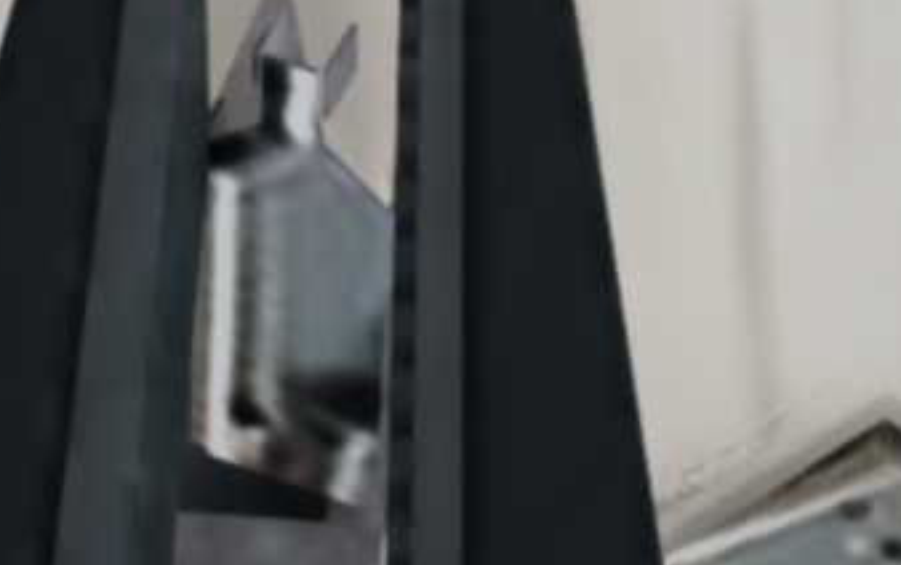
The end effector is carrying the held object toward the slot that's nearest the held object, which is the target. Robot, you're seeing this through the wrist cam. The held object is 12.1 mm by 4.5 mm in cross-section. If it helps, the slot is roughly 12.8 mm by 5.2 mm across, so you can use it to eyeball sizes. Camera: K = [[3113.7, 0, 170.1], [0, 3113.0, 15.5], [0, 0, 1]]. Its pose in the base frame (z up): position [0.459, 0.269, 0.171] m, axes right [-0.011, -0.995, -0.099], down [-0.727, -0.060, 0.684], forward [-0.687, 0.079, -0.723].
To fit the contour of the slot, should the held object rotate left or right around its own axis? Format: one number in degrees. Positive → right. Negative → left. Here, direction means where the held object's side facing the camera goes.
19
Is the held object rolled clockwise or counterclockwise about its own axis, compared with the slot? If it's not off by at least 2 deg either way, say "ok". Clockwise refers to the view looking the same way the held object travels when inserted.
clockwise
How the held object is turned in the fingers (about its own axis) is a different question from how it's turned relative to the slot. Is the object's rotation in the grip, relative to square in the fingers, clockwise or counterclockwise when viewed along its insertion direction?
Clockwise
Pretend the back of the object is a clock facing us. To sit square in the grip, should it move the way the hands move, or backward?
It should move backward, 21°.
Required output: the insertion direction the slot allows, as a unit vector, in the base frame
[-1.00, 0.00, 0.00]
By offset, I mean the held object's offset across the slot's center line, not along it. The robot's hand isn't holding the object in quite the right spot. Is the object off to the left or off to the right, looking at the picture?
It's off to the right.
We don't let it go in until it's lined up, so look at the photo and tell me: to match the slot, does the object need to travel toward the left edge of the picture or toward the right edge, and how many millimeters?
Toward the left edge, 4.3 mm
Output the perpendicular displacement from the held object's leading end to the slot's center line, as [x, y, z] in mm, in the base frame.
[0.0, 4.3, 0.2]
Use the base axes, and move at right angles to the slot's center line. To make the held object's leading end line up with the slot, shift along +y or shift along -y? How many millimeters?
4.3 mm +y
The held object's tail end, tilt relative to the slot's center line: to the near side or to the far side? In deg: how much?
0 deg
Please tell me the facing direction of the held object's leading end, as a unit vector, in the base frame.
[-1.00, 0.00, 0.00]
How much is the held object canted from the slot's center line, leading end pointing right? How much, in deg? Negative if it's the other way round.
0
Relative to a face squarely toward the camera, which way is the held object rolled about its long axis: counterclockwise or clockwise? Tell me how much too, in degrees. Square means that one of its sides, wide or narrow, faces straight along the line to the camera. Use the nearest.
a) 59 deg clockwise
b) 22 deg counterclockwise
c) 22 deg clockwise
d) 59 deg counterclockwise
c
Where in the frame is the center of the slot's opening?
(225, 480)
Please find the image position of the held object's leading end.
(297, 454)
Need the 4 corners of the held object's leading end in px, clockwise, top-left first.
(221, 396), (403, 459), (375, 514), (191, 449)
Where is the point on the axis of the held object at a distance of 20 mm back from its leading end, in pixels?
(301, 230)
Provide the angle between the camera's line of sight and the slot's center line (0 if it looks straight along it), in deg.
38
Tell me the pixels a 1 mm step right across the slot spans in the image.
16.3
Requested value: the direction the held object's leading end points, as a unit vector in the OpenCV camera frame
[0.02, 0.73, 0.68]
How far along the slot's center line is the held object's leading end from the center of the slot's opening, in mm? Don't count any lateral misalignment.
2.8 mm
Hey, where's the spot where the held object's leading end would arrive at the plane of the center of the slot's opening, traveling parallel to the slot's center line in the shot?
(296, 482)
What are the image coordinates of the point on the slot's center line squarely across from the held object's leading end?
(225, 452)
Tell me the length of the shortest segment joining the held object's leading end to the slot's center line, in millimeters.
4.3
